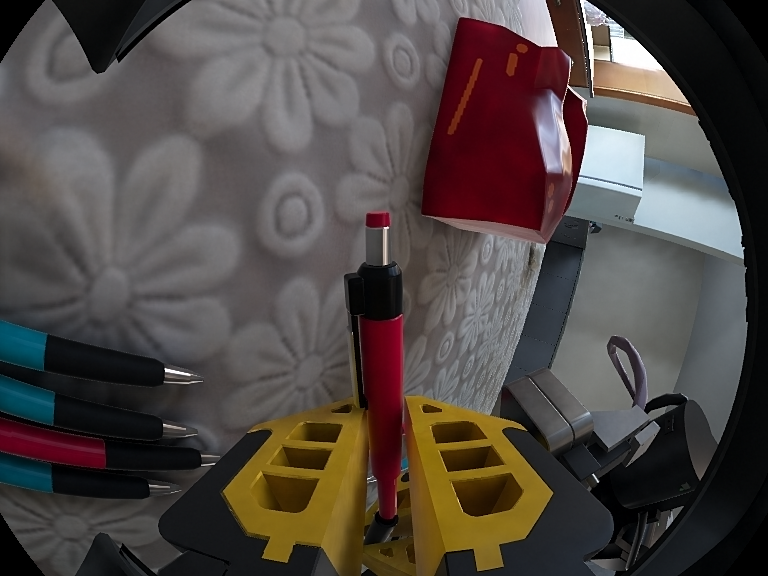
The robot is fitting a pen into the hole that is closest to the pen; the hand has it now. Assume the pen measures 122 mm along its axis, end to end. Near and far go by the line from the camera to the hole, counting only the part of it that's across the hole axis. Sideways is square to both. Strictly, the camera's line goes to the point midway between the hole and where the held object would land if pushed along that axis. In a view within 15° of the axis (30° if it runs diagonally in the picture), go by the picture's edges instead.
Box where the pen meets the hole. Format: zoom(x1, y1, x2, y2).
zoom(340, 450, 440, 550)
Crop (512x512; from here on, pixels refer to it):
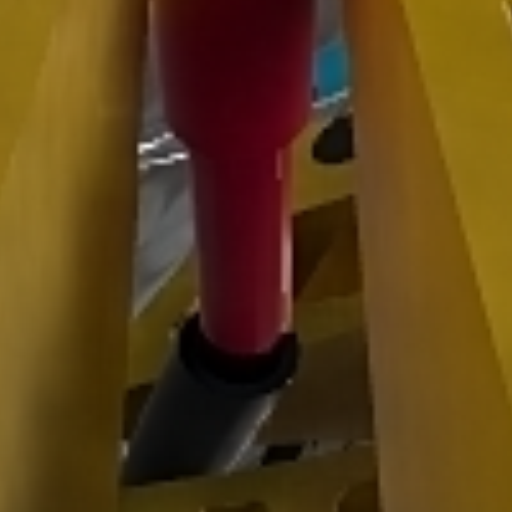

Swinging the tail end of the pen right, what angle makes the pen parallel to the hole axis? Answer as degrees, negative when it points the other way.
12.1

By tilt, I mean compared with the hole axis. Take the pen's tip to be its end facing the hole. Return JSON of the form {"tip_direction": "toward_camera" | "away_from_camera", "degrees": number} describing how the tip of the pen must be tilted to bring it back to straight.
{"tip_direction": "toward_camera", "degrees": 5.4}

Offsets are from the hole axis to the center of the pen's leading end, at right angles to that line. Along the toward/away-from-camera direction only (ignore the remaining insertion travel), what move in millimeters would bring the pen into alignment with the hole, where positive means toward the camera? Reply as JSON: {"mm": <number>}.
{"mm": 2.0}

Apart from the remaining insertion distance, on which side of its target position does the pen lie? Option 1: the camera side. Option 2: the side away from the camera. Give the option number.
2

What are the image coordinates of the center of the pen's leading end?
[245, 318]

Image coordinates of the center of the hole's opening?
[239, 347]

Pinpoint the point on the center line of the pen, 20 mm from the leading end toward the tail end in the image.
[240, 207]

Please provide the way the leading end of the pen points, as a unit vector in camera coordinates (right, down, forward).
[0.03, 0.93, 0.36]

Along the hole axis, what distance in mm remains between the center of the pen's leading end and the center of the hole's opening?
1.9 mm

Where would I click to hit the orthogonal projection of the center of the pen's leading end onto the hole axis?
[243, 339]

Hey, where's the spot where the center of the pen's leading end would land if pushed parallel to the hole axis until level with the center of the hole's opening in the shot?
[240, 327]
